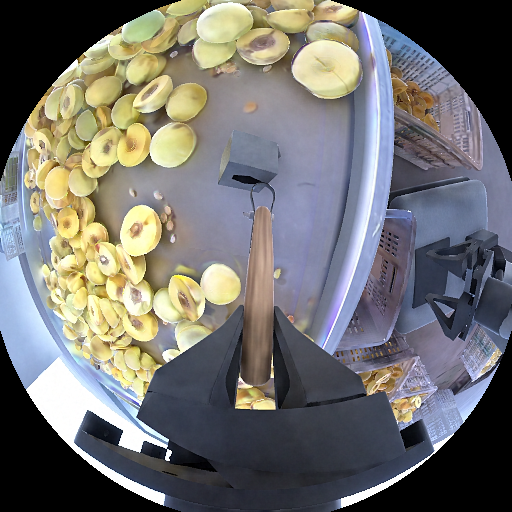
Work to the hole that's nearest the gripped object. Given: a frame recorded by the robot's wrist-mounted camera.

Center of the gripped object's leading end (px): x=263, y=183
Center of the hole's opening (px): x=246, y=179
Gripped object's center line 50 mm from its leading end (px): x=261, y=243
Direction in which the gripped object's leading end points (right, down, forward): [0.04, -0.96, 0.27]
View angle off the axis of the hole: 58 deg
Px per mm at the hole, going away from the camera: 0.7
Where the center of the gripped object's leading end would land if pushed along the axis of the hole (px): x=263, y=180

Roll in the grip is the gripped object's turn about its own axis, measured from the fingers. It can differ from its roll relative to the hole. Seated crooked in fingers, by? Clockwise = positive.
+9°

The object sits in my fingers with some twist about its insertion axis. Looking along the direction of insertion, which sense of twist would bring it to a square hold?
Counterclockwise

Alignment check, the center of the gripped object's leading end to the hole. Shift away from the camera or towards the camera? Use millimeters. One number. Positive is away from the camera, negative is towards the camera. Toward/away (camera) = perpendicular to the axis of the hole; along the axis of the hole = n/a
0.4

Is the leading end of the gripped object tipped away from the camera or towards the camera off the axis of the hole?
Away

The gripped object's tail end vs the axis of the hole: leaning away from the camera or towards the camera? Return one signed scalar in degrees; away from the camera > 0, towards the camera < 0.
-8

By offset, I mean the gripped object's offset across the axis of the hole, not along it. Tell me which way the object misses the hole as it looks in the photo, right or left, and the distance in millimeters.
Right, 13.2 millimeters

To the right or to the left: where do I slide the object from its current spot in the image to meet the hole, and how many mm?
To the left, 13.2 mm
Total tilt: 8 deg
